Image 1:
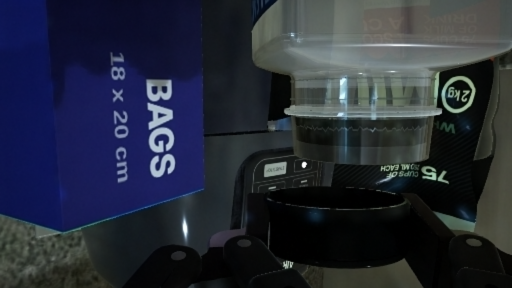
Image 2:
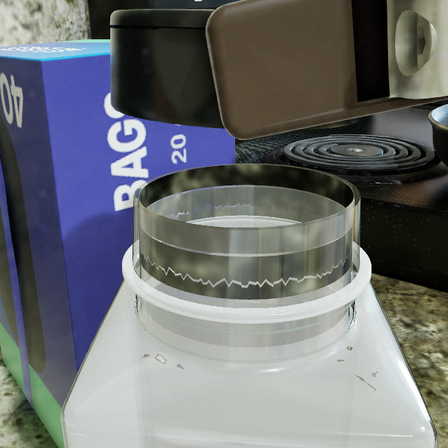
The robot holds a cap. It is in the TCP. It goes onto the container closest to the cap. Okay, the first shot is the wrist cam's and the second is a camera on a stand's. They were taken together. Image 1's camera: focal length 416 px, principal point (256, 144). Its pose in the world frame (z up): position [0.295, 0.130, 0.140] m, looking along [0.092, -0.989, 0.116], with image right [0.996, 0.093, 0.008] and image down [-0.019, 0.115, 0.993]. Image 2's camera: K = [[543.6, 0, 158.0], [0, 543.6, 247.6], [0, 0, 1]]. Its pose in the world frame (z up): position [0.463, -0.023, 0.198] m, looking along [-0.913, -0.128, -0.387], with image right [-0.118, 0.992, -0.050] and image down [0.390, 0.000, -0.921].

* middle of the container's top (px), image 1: (358, 154)
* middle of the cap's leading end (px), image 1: (333, 196)
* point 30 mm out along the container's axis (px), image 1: (357, 231)
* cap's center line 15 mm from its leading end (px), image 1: (333, 234)
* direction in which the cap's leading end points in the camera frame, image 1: [0.01, -1.00, -0.04]
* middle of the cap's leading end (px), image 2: (233, 108)
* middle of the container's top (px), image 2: (243, 190)
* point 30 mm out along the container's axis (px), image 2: (245, 45)
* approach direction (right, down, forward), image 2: [0.05, 0.92, 0.39]
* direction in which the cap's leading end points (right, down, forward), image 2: [-0.03, 0.93, 0.38]
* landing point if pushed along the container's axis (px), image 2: (233, 179)
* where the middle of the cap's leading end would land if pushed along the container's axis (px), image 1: (334, 153)

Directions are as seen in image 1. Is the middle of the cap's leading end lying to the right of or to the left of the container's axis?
left

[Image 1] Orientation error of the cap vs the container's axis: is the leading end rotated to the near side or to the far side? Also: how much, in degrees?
far side, 5 degrees

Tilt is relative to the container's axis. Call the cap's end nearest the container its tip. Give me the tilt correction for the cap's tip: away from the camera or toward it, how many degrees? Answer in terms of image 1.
Toward the camera, 5°

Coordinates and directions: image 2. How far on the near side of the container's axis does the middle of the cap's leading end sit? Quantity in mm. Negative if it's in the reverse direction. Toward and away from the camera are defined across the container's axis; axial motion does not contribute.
-8.8
